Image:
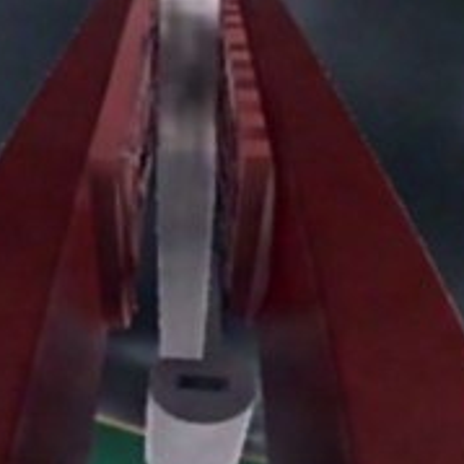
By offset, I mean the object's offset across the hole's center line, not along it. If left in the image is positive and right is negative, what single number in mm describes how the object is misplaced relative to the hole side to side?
+5.2 mm
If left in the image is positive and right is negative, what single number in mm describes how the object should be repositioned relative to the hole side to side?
-5.2 mm
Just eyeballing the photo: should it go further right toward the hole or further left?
It should go further right.
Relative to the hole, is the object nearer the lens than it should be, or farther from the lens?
Nearer
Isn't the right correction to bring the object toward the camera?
No
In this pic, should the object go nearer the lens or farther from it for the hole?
Farther
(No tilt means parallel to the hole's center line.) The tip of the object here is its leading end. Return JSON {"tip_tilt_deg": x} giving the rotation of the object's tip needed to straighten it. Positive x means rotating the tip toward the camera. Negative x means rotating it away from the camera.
{"tip_tilt_deg": 2}
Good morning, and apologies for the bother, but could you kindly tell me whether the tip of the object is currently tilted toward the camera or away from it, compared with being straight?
Away
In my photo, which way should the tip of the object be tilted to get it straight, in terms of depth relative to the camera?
Toward the camera
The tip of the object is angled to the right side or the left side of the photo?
It is angled to the right side.
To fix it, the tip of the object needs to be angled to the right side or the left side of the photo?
It needs to be angled to the left side.
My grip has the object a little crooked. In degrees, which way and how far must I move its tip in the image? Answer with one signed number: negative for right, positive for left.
2°
